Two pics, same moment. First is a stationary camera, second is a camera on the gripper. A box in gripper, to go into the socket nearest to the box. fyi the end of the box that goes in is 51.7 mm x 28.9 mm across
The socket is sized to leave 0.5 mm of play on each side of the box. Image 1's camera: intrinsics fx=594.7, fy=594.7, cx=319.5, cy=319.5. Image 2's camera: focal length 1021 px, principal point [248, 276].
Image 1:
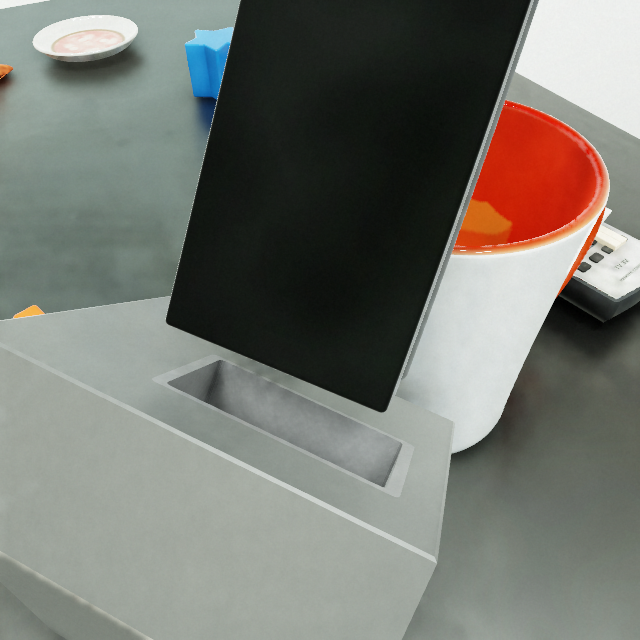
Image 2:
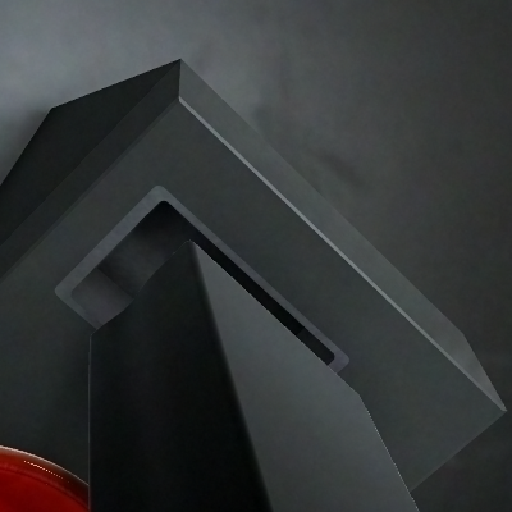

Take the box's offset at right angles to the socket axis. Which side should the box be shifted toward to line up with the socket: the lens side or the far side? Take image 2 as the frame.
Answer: the lens side
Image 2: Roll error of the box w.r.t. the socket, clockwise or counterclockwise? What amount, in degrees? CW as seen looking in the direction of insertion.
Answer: Clockwise, 1°
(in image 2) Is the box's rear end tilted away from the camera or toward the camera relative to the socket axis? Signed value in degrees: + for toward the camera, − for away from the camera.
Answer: 1
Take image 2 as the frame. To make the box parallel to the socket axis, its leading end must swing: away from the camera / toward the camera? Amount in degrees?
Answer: Toward, 1°
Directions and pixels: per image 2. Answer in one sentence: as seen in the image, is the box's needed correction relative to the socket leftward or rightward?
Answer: Its needed correction is leftward.
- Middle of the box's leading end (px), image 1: [291, 353]
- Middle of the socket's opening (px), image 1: [292, 415]
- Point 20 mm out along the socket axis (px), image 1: [322, 337]
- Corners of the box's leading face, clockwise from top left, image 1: [160, 326], [221, 306], [407, 378], [384, 417]
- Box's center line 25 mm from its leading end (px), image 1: [322, 249]
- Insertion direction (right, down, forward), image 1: [-0.35, 0.92, 0.20]
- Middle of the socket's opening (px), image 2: [204, 326]
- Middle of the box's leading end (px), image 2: [228, 366]
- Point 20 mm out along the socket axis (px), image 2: [205, 368]
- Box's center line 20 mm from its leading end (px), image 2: [241, 412]
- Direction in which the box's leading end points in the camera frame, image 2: [-0.14, -0.35, 0.93]
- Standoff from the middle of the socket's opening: 14 mm
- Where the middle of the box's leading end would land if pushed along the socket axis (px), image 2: [226, 337]
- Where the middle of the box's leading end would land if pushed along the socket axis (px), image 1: [270, 407]
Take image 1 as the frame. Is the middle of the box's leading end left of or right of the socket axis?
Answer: Left
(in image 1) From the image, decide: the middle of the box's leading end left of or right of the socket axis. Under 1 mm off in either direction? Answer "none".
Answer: Left
